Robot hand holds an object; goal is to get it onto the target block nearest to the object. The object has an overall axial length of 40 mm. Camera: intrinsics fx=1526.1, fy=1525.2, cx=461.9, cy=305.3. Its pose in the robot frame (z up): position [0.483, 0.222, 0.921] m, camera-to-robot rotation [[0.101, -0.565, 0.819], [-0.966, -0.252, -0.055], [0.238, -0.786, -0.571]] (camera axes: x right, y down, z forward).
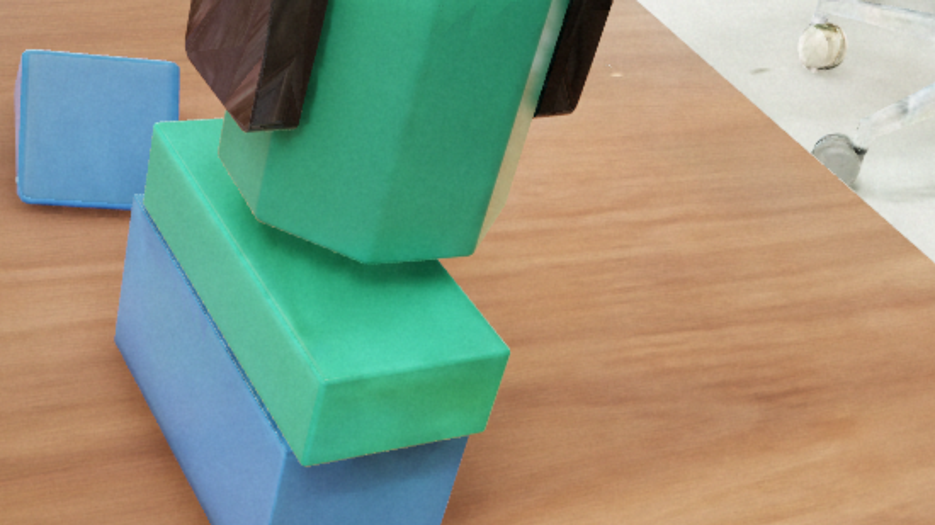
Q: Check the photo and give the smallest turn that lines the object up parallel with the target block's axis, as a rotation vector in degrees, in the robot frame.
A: [0, -1, 0]

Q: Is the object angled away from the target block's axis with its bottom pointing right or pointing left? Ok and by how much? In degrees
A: left, 0.4 degrees

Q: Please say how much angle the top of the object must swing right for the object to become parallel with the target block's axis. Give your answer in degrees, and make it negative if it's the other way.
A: -0.4

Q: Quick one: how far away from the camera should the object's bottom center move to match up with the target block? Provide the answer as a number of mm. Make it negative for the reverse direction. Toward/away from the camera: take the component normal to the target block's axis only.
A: -5.6

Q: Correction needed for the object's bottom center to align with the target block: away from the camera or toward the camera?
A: toward

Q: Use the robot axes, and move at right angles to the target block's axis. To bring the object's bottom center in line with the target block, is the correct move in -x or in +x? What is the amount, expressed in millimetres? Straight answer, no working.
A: -x, 5.7 mm

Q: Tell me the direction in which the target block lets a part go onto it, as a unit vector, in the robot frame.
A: [0.00, 0.00, -1.00]

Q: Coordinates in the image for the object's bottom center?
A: (363, 182)

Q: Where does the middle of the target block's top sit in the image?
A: (323, 228)

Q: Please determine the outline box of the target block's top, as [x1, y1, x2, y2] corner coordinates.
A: [150, 109, 516, 382]

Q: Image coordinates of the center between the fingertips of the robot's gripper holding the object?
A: (382, 96)

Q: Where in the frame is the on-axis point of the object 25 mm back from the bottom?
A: (403, 23)

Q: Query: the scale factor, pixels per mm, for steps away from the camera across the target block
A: 4.0

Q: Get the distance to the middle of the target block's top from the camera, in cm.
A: 21.3 cm

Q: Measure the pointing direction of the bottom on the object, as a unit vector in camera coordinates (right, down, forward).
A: [-0.25, 0.79, 0.56]

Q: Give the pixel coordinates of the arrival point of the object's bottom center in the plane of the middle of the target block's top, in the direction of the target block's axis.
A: (355, 214)
